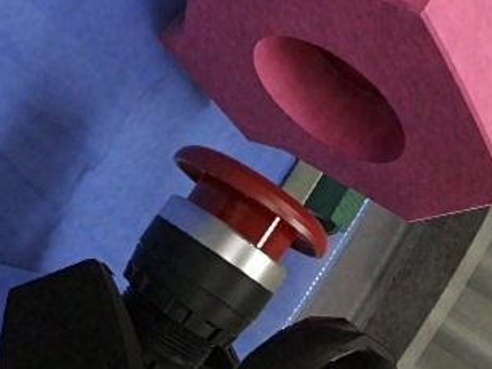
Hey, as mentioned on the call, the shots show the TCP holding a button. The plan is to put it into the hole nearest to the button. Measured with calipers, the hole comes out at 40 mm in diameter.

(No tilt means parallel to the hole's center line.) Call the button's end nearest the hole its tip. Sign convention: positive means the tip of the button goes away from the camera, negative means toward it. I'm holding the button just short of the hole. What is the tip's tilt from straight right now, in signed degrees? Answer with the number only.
-4

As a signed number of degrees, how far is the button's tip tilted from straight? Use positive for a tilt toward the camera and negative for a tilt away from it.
+4°

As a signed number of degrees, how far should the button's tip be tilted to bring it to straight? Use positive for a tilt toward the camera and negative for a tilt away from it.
-4°

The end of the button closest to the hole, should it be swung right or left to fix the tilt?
It should be swung right.

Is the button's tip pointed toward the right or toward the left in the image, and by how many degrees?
Toward the left, 4°
